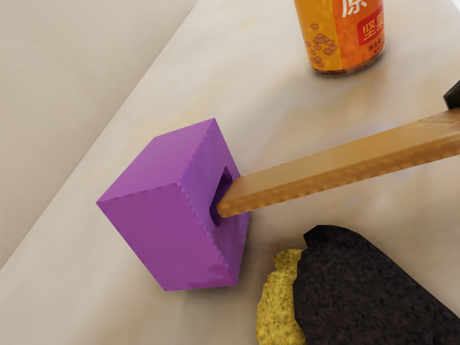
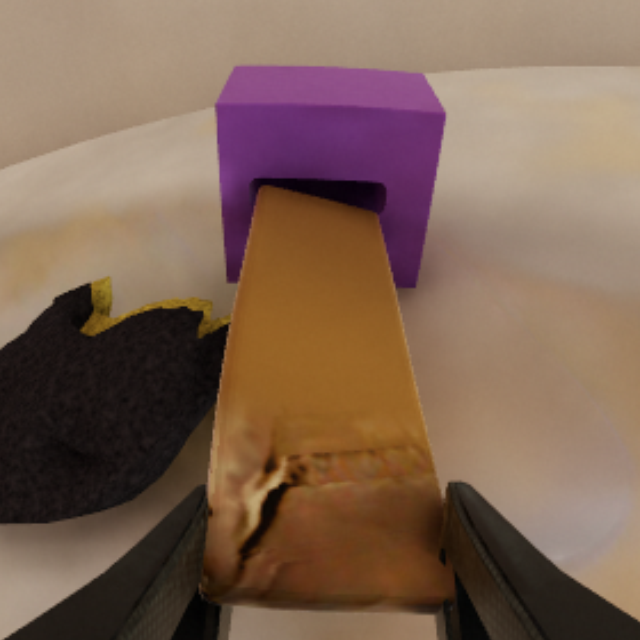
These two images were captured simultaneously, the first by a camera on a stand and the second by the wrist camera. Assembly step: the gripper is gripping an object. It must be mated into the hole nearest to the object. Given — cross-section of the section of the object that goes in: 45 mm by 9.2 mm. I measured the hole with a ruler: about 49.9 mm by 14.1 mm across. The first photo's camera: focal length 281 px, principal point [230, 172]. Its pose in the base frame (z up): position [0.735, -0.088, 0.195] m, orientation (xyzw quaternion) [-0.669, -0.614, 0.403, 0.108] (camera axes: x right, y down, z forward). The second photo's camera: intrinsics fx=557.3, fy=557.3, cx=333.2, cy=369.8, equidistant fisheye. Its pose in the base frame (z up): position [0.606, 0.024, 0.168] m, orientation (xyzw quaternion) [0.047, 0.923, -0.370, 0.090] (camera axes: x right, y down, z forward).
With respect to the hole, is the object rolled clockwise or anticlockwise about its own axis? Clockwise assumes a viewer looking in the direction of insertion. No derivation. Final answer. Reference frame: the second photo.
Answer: Clockwise
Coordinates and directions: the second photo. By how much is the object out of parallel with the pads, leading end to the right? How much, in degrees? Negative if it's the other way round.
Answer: -2
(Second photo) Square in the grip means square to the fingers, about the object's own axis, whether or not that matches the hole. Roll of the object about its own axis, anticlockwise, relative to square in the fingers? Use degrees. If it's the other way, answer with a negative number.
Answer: -17
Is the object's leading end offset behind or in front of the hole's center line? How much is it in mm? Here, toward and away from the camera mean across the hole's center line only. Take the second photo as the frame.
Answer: 2.9 mm behind
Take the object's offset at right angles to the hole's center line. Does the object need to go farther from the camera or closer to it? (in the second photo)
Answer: Closer to the camera, by 2.9 mm.
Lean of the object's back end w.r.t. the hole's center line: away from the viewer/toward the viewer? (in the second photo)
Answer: Toward
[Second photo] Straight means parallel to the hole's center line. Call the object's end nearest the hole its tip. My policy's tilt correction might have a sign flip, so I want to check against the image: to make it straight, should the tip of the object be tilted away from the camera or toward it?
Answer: The tip should be tilted toward the camera.
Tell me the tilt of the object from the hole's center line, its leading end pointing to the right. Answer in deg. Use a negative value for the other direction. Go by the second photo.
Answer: -1
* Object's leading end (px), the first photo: [227, 196]
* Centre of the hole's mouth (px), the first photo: [222, 194]
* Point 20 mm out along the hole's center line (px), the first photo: [252, 187]
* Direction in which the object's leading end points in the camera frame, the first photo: [-0.88, 0.29, 0.37]
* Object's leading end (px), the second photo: [317, 205]
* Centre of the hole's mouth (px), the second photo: [317, 196]
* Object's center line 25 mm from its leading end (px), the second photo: [319, 238]
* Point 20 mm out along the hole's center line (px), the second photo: [317, 224]
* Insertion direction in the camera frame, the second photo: [-0.02, -0.72, 0.69]
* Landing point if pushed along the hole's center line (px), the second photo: [317, 203]
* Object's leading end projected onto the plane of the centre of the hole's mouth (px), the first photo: [224, 197]
